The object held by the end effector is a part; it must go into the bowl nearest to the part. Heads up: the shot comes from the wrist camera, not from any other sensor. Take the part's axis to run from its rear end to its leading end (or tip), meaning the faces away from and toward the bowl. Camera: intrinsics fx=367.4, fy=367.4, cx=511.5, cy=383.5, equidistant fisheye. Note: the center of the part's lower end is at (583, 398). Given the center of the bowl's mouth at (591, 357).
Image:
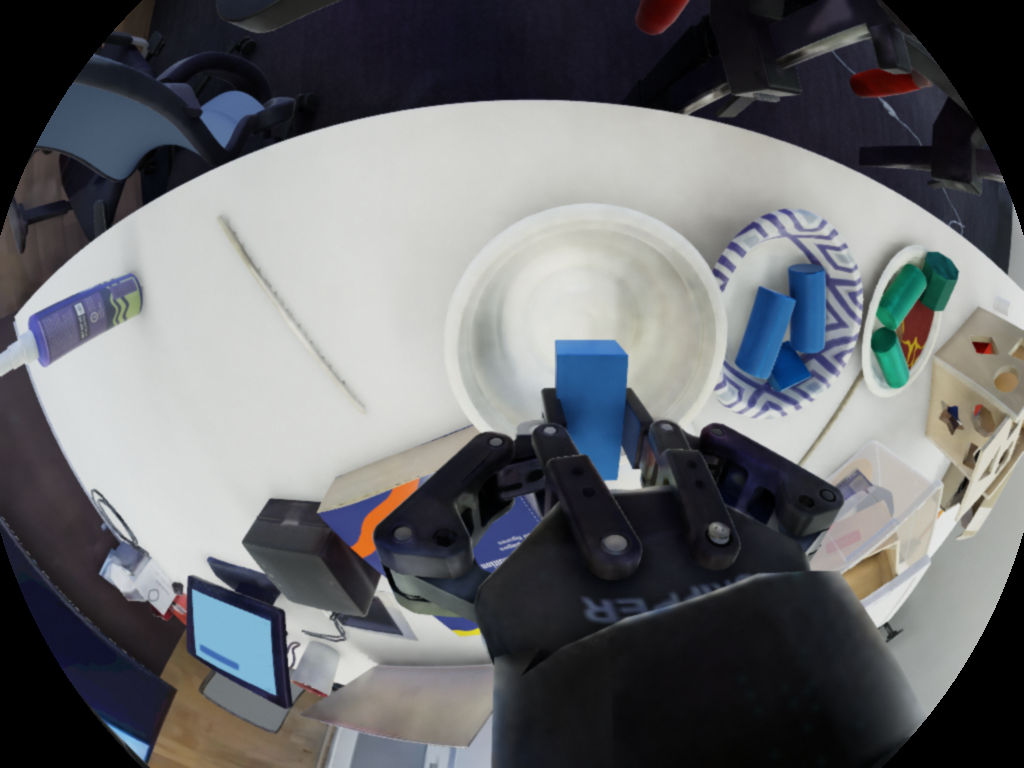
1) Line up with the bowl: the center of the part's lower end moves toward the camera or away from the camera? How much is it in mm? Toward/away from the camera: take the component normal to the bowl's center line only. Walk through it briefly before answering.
Leading end at (583, 398), bowl at (591, 357)
Gap along the axis ≈ 14.1 mm
Pushed straight in, it lands at (580, 385)
Its miss has a component of 24.1 px away from the camera
Scale that way ≈ 1.71 px/mm
Offset = 24.1 / 1.71 = 14.1 mm
Answer: Toward, 14.1 mm

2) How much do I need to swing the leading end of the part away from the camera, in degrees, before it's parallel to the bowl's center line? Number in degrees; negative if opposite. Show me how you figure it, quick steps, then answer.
If it were straight, the part would be seen about 30° from end-on
It's seen about 22° from end-on
Its rear end leans 30 - 22 = 8° toward the camera, so its leading end points away from the camera
Answer: -8
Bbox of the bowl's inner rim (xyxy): [459, 221, 713, 462]
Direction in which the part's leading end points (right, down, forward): [0.09, -0.32, 0.94]
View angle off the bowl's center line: 24°
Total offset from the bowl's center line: 17.0 mm
